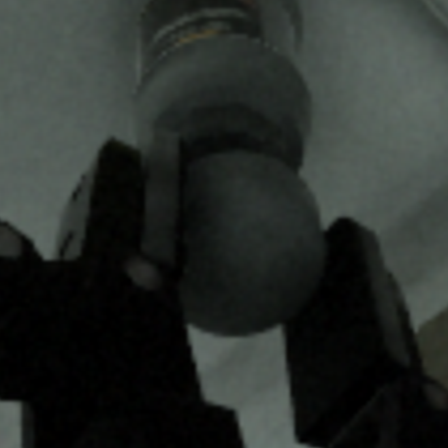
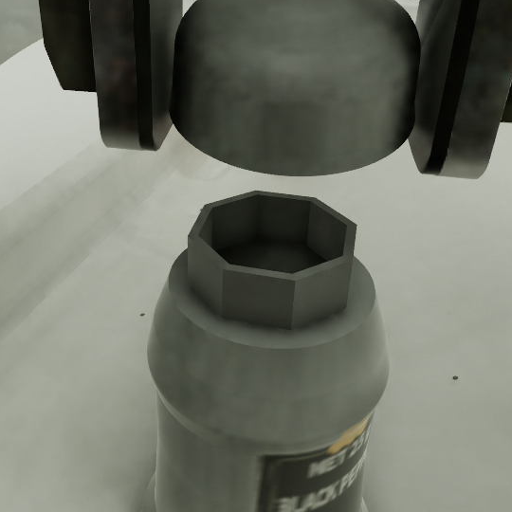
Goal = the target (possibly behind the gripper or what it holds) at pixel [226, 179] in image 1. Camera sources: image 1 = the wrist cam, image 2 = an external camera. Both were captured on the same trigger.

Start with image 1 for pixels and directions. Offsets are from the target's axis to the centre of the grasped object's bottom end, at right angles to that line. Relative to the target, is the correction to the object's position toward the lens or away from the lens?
Away from the lens

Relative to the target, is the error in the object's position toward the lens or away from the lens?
Toward the lens

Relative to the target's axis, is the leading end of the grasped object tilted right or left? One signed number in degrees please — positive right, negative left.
-6.1

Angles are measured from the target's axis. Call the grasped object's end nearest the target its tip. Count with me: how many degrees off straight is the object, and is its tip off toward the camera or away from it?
10.2 degrees, away from the camera.

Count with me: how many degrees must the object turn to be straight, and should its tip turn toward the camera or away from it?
10.2 degrees, toward the camera.
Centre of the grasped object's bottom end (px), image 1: [232, 236]
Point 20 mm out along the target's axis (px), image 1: [232, 243]
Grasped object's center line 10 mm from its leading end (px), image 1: [241, 263]
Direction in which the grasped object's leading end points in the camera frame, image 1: [-0.19, -0.40, 0.90]
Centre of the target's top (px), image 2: [273, 230]
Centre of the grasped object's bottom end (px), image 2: [289, 101]
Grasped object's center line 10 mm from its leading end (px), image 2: [296, 28]
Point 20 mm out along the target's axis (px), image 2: [281, 99]
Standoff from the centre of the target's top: 20.4 mm
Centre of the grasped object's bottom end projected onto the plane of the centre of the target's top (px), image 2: [279, 236]
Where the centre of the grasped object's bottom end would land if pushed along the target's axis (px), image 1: [226, 171]

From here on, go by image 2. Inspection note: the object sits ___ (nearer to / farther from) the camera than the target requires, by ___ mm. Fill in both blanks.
Nearer to, 1.5 mm

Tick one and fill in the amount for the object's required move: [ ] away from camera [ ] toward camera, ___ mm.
Away from camera, 1.5 mm
